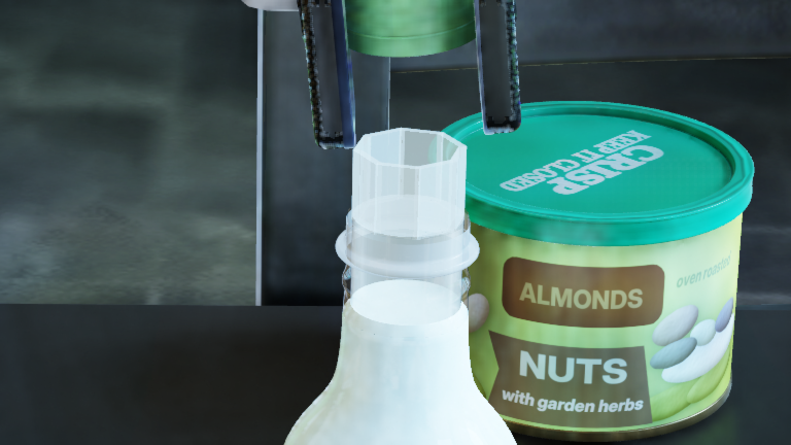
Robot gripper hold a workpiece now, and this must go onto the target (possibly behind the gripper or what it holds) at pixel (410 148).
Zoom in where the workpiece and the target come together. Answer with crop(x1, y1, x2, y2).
crop(240, 0, 560, 320)
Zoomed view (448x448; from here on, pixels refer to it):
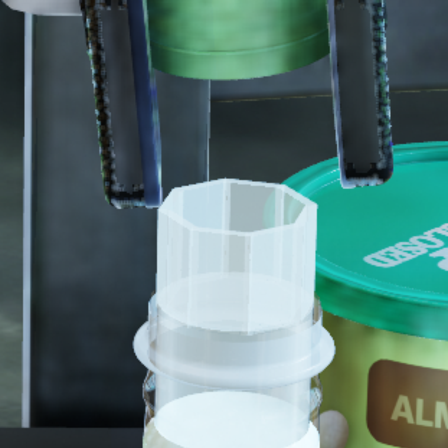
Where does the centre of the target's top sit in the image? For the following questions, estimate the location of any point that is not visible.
(238, 207)
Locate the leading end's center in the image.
(238, 43)
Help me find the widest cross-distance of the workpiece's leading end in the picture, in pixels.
203
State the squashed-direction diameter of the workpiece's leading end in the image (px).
71
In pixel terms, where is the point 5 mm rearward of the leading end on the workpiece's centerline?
(236, 6)
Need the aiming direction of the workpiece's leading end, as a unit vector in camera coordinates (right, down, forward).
[0.07, 0.91, 0.40]
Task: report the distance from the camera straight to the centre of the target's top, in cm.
55.9 cm
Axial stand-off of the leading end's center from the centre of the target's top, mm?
23.8 mm
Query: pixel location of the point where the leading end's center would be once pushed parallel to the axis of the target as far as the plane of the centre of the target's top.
(234, 218)
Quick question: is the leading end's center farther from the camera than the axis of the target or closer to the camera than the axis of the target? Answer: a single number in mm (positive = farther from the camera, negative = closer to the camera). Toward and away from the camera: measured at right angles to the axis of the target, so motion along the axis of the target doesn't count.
-4.0
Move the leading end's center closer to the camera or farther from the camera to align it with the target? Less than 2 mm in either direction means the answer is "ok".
farther
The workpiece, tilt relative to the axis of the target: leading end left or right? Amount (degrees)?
6 deg right
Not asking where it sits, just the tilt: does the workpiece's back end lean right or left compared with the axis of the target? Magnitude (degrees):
6 deg left
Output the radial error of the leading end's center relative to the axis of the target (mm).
4.0
